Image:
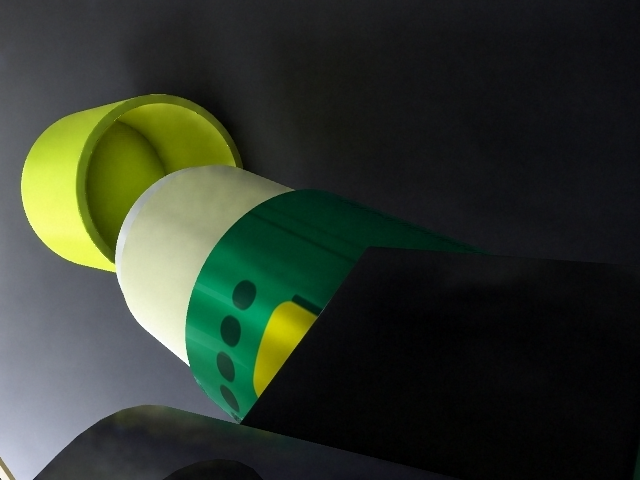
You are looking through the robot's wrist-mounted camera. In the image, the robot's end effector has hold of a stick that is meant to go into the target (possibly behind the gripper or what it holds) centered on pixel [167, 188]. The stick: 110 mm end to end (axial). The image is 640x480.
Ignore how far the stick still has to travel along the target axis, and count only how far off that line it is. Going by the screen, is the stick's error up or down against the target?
The error is down on the screen.
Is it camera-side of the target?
Yes.
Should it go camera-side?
No.
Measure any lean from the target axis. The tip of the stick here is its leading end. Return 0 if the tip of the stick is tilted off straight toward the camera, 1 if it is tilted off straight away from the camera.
0
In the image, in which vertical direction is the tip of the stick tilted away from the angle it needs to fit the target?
Up
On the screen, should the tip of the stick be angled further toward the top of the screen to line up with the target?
No
